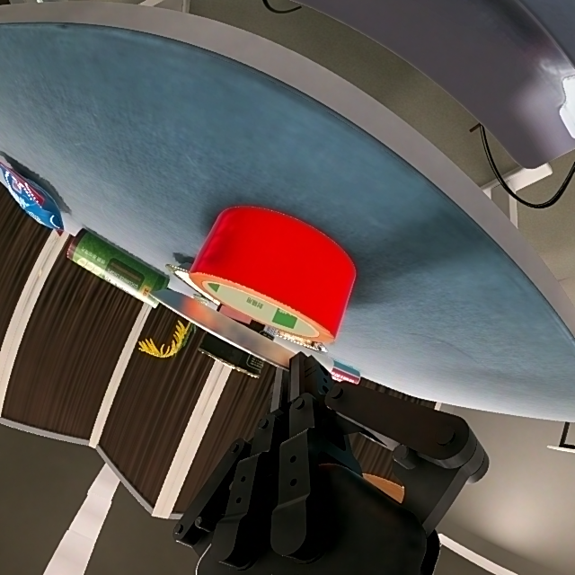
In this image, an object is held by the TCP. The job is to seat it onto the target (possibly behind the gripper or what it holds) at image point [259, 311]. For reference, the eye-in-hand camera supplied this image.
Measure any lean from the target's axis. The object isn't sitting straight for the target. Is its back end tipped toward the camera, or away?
Away

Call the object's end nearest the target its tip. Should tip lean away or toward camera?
away

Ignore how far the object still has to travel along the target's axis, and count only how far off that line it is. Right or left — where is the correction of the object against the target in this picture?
Right

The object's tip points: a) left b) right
b

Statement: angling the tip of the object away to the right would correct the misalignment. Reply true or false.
false

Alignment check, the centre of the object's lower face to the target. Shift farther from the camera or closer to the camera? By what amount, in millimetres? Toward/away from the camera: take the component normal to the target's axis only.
Unclear from this view: probably between 30.0 mm closer and 13.0 mm closer. A closer look or another angle would help.
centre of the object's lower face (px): (243, 327)
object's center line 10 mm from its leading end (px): (237, 339)
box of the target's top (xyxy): [188, 272, 334, 343]
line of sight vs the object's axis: 89 degrees
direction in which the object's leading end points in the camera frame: [0.45, -0.86, 0.22]
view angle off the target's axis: 81 degrees
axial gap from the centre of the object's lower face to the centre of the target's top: 10.9 mm
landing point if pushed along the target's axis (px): (249, 314)
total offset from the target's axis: 28.4 mm
